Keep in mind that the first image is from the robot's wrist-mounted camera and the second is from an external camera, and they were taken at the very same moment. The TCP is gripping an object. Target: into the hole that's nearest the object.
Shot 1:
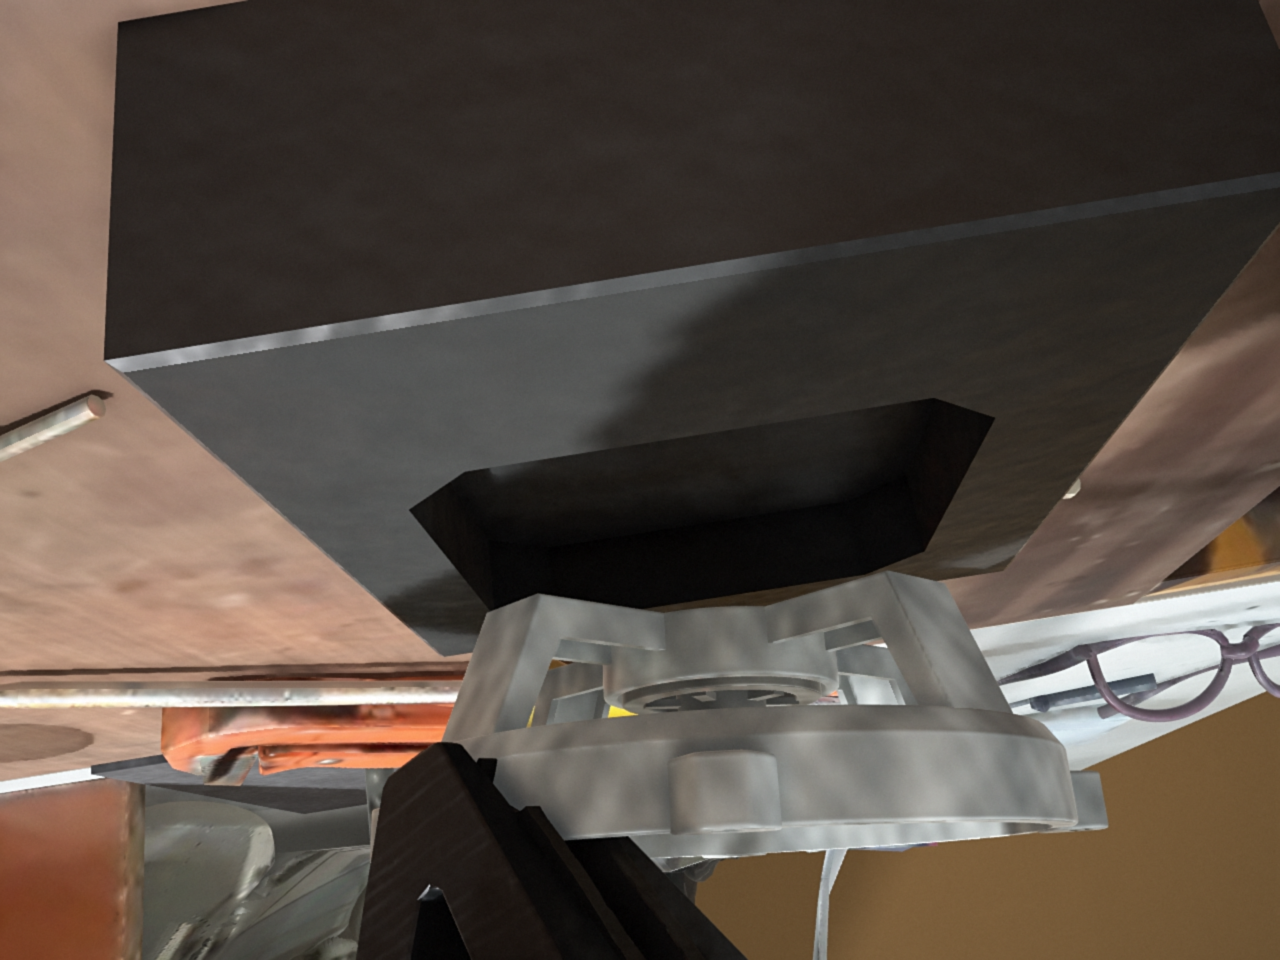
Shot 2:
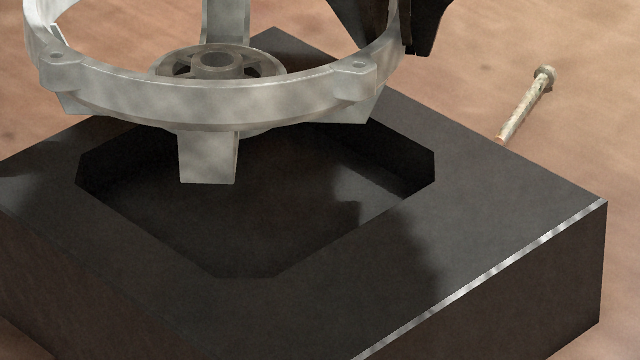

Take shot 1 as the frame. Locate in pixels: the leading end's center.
[716, 633]
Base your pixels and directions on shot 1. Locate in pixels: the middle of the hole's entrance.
[705, 533]
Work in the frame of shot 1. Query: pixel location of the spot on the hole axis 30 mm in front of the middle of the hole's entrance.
[742, 756]
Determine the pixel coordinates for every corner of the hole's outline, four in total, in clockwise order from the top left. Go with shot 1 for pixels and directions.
[387, 483], [1012, 385], [916, 566], [505, 630]
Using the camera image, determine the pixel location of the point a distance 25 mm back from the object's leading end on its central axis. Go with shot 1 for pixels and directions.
[729, 814]
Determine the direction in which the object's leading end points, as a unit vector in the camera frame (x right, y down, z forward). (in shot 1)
[-0.04, -0.94, 0.34]
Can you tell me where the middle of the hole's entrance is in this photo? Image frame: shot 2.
[255, 167]
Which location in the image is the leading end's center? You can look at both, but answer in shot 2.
[217, 107]
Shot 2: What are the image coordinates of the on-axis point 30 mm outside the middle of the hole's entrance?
[248, 58]
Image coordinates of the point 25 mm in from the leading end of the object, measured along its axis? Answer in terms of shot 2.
[217, 11]
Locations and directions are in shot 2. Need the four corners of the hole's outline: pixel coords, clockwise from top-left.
[52, 169], [266, 60], [460, 166], [242, 295]
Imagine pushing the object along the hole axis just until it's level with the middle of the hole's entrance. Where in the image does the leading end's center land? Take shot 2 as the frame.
[219, 145]
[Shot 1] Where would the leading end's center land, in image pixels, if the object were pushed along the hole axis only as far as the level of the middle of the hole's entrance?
[705, 562]
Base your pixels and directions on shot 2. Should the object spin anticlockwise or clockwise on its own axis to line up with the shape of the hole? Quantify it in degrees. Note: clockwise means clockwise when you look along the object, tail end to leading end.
clockwise, 0.7°
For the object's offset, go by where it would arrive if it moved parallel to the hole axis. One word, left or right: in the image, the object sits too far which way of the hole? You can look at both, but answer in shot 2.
left
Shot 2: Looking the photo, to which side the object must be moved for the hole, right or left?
Right
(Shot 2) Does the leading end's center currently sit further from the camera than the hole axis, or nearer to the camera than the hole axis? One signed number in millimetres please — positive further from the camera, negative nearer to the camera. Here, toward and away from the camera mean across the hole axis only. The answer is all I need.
+10.4
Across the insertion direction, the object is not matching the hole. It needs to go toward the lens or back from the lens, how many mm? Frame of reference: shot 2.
Toward the lens, 10.4 mm.
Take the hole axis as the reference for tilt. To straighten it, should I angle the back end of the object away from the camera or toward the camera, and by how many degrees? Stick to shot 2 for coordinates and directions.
Toward the camera, 4.2 degrees
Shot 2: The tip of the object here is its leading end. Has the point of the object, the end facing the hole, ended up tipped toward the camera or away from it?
Toward the camera
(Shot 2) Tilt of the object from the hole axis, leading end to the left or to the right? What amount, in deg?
left, 3.5°
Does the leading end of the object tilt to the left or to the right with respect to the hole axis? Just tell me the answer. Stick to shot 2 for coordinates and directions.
left
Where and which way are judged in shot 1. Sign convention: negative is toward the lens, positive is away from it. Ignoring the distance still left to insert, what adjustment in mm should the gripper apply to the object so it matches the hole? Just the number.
-13.2
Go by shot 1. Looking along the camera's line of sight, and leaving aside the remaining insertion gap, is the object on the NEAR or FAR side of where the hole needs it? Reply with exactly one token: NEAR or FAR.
FAR
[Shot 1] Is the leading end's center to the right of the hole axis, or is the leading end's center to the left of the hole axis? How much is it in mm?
left, 0.7 mm
